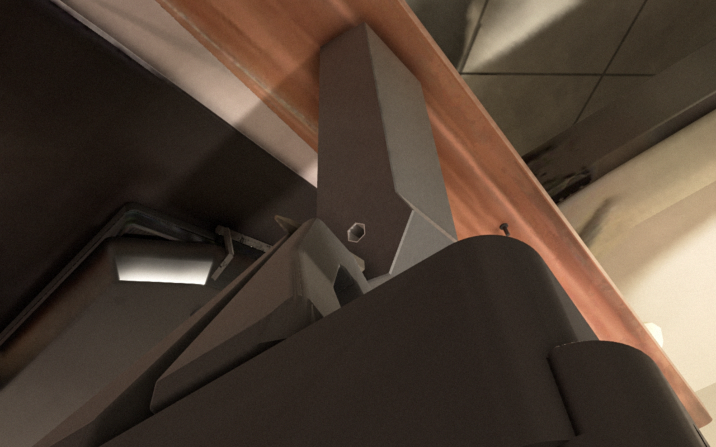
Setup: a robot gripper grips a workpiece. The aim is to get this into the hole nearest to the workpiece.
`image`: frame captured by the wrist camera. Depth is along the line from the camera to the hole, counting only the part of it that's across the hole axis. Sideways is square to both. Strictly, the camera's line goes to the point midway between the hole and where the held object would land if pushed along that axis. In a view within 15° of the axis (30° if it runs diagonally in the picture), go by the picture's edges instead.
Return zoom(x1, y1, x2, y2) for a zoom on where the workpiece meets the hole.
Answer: zoom(210, 180, 400, 370)
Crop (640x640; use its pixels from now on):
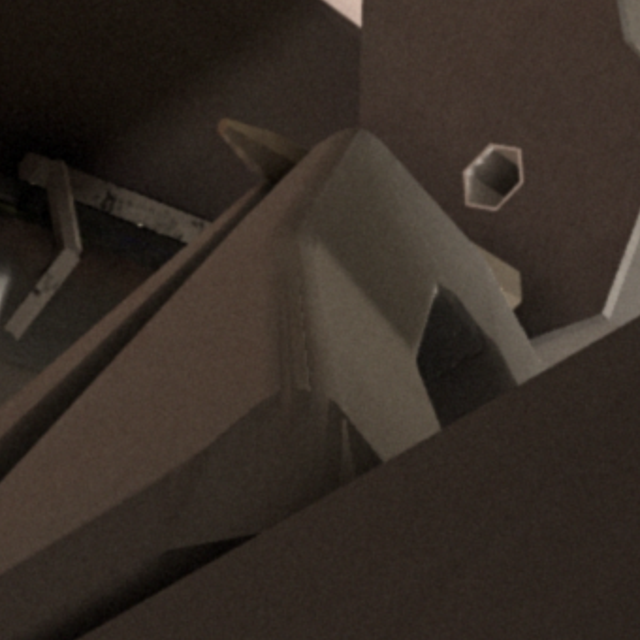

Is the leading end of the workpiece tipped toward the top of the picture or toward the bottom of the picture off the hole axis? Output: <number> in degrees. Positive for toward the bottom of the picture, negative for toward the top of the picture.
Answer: 0

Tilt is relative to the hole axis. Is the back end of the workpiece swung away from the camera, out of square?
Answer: Yes

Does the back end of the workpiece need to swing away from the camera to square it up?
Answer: No

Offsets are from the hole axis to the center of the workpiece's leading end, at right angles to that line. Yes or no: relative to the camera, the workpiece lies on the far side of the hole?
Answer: No

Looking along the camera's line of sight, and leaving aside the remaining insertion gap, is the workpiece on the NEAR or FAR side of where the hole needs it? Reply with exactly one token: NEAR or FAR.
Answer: NEAR
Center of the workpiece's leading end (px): (498, 295)
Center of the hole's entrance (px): (493, 177)
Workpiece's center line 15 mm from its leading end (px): (359, 209)
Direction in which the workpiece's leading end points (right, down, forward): [0.60, 0.42, 0.68]
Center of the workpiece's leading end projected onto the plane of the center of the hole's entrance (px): (522, 310)
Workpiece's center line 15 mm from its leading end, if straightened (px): (367, 216)
